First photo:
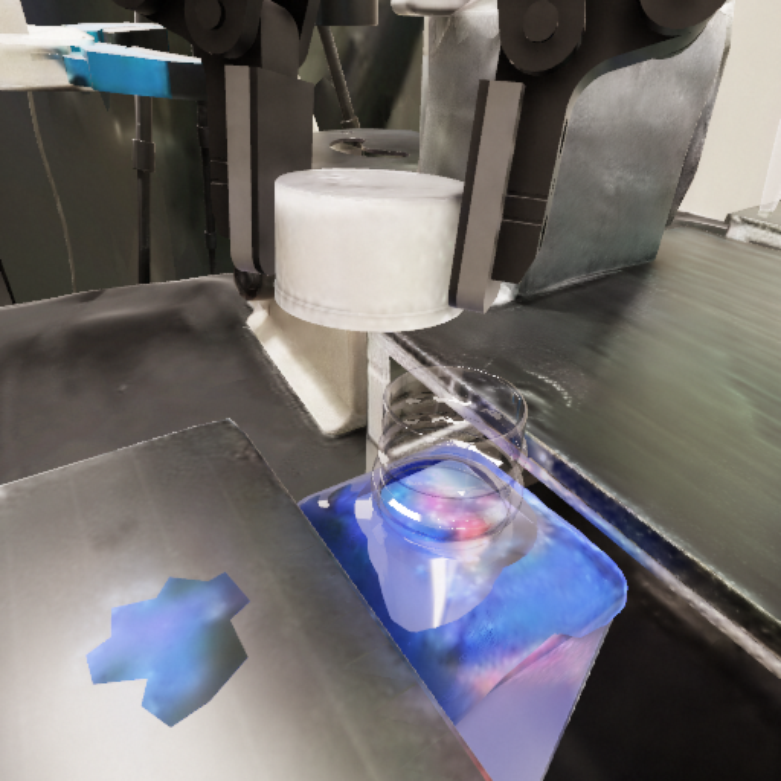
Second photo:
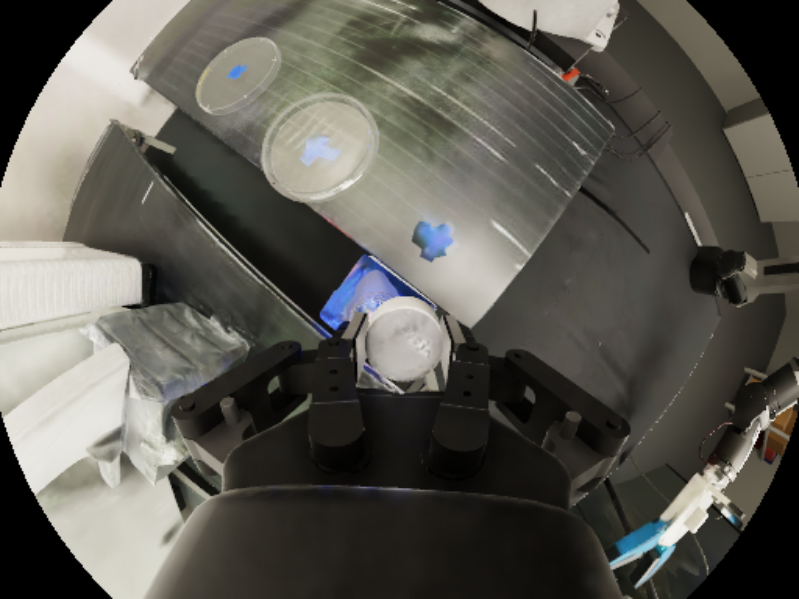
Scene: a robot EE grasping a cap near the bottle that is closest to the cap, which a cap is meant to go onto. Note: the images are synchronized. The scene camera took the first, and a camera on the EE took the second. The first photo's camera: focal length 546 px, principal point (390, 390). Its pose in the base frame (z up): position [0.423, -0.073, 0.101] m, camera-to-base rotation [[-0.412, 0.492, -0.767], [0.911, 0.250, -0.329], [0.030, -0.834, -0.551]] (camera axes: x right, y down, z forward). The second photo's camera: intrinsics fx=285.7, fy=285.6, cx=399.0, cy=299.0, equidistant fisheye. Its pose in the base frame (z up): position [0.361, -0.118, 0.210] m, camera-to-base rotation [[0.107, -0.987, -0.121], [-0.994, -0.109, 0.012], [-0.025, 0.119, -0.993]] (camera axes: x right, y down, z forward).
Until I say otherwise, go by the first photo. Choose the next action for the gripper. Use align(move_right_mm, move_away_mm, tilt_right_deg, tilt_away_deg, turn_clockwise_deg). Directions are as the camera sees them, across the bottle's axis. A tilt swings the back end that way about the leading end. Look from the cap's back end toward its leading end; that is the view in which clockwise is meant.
align(20.0, -2.9, -1, -5, 0)
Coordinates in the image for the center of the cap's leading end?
(371, 296)
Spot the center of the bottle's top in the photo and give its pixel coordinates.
(454, 398)
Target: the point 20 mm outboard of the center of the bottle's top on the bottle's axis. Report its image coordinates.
(463, 321)
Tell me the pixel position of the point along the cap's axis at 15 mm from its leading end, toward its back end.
(373, 225)
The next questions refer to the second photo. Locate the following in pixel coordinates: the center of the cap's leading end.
(404, 331)
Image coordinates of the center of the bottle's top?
(373, 326)
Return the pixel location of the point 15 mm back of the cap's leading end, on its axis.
(404, 340)
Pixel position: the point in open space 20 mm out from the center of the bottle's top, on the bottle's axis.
(369, 333)
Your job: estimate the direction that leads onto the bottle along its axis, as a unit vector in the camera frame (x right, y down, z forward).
[0.03, -0.12, 0.99]
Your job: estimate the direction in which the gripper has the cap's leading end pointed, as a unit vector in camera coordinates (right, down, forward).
[0.02, -0.20, 0.98]
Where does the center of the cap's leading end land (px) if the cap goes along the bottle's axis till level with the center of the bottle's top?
(404, 323)
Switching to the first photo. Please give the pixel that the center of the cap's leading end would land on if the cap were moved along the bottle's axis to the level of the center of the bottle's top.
(370, 386)
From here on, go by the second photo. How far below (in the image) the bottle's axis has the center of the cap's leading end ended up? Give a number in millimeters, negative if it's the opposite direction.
-2.1
